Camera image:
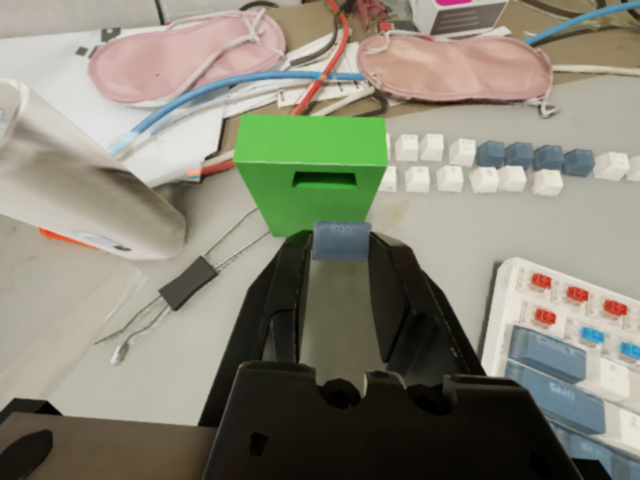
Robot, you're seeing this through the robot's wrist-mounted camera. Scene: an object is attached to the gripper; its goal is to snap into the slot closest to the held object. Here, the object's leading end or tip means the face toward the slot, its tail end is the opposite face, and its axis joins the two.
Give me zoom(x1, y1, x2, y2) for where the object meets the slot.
zoom(250, 120, 430, 300)
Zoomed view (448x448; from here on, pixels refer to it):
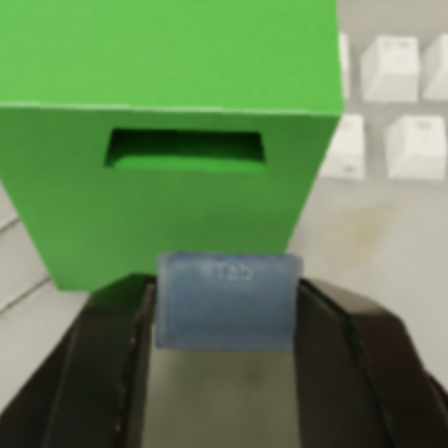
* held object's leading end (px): (231, 251)
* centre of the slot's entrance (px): (185, 151)
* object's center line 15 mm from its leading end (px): (229, 334)
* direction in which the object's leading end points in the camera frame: [0.02, -1.00, 0.04]
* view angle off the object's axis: 83°
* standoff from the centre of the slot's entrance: 15.0 mm
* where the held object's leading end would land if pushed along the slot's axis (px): (231, 180)
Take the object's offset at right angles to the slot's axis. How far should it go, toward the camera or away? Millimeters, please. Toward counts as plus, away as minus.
+9.5 mm
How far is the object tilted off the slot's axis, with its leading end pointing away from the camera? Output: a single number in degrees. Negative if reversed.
-18
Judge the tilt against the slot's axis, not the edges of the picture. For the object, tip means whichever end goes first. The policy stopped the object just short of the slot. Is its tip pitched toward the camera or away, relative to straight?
Its tip is pitched toward the camera.
